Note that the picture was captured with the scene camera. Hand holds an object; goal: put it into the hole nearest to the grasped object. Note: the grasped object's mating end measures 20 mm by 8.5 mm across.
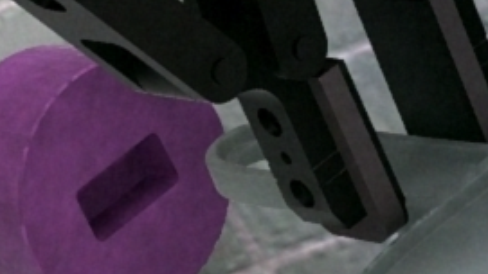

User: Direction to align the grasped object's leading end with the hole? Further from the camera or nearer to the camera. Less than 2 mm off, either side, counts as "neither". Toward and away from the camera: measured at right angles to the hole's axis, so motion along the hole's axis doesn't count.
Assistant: further

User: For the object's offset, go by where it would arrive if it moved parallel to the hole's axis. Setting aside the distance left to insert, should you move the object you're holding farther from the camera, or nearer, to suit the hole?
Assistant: Farther

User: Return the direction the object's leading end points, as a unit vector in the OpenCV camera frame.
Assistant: [-0.58, -0.12, 0.81]

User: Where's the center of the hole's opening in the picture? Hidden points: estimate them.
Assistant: (127, 186)

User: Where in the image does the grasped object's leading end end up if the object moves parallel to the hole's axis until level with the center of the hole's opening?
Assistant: (123, 137)

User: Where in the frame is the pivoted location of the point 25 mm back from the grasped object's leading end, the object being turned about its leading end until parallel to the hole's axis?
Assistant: (300, 165)

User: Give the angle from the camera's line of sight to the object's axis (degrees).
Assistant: 38

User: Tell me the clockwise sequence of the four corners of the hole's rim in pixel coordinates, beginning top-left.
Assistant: (73, 193), (156, 128), (181, 180), (99, 245)

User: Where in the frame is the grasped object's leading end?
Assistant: (224, 153)

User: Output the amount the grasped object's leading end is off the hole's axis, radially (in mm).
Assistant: 10.5
